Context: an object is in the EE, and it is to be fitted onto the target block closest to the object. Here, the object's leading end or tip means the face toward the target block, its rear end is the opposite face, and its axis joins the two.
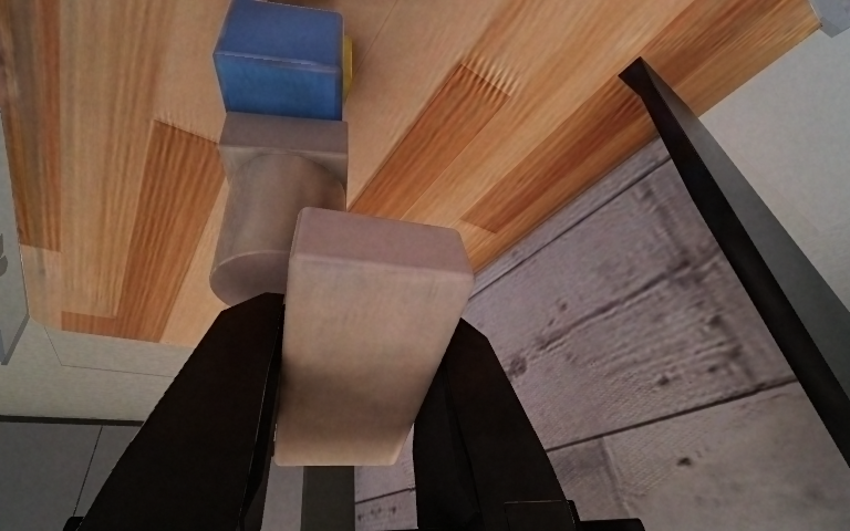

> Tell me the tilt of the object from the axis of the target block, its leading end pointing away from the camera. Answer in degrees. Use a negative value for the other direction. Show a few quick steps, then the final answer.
If it were straight, the object would be seen about 65° from end-on
It's seen about 48° from end-on
Its rear end leans 65 - 48 = 17° towards the camera, so its leading end points away from the camera
=> +17

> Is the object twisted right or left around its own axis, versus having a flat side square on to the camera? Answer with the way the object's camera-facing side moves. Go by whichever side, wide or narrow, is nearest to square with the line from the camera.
right

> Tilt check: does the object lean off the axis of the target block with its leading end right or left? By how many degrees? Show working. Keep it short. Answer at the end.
Leading end at [357, 331]
10 mm back along its center line: [357, 368]
If it were straight, that would be at [358, 374]
The difference has a component of 1.9 px left
At about 4.91 px/mm, that's 1.9 / 4.91 = 0.4 mm
Its rear end leans asin(0.4 / 10) = 2° that way, so its leading end points right
=> 2° right

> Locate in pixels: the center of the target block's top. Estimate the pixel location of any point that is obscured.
[280, 290]

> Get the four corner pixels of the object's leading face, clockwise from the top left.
[300, 201], [461, 226], [392, 410], [282, 407]

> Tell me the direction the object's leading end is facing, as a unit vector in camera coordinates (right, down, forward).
[-0.13, -0.63, 0.77]

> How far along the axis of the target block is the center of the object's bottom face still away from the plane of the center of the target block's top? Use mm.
10.7 mm

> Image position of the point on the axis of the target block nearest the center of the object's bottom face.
[275, 333]

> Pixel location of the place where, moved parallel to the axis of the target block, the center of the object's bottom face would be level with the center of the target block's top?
[356, 289]
